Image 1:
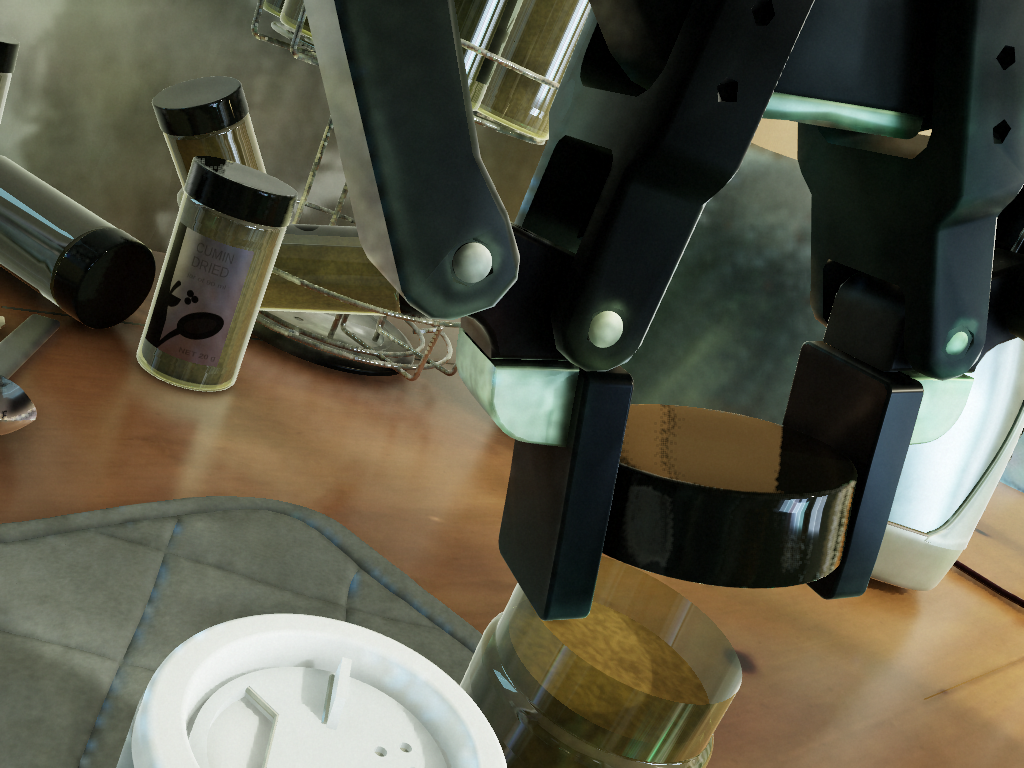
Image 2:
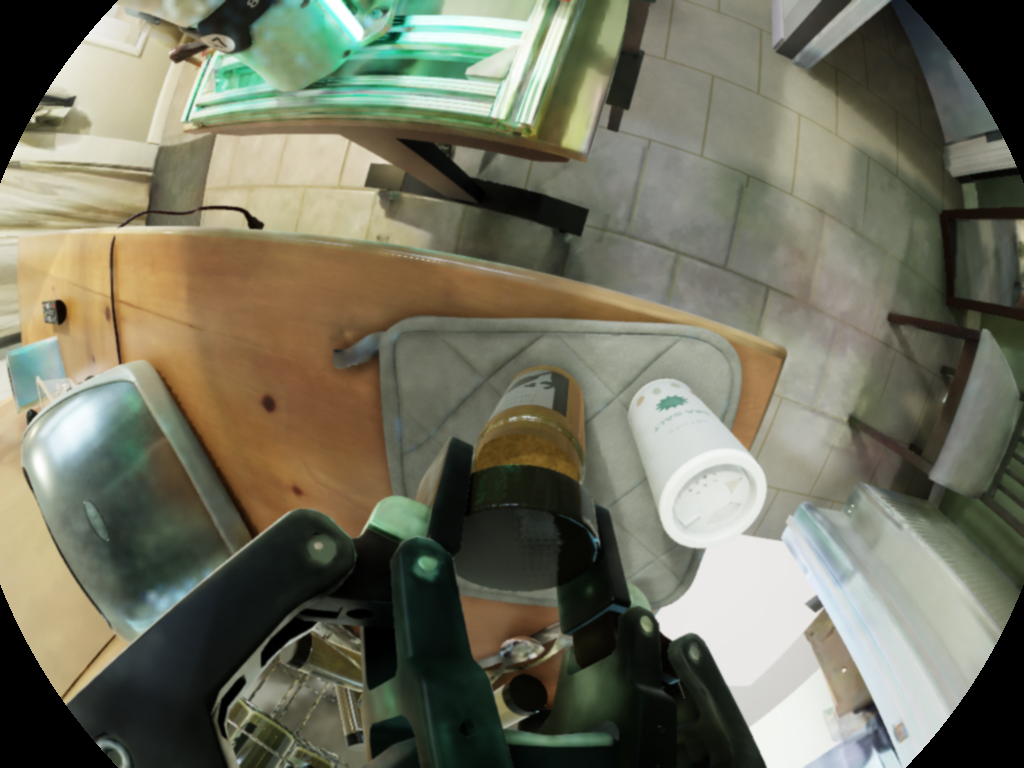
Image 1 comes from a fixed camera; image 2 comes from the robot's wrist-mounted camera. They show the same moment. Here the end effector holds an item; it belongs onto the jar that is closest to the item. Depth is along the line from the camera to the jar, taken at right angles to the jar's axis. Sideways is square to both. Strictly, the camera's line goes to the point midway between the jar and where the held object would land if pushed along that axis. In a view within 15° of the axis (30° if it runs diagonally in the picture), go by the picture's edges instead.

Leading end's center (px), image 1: (696, 524)
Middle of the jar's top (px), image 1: (610, 662)
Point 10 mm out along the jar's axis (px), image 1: (634, 614)
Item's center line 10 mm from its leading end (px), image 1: (705, 464)
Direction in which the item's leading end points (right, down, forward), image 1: [-0.10, 0.97, 0.24]
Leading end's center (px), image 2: (518, 517)
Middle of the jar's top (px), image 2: (525, 474)
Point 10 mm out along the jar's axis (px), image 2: (521, 488)
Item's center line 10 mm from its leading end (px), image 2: (517, 546)
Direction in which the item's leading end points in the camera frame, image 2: [0.04, -0.53, 0.85]
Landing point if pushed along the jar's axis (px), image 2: (530, 467)
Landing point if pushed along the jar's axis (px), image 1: (618, 675)

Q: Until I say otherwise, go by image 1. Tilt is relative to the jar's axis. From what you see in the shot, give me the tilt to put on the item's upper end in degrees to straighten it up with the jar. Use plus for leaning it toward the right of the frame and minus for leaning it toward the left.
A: 17°

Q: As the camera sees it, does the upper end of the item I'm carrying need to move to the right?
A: Yes

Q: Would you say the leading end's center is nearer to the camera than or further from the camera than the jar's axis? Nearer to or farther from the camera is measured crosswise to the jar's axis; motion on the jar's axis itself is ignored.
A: Nearer

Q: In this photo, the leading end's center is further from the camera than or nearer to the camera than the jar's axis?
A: Nearer
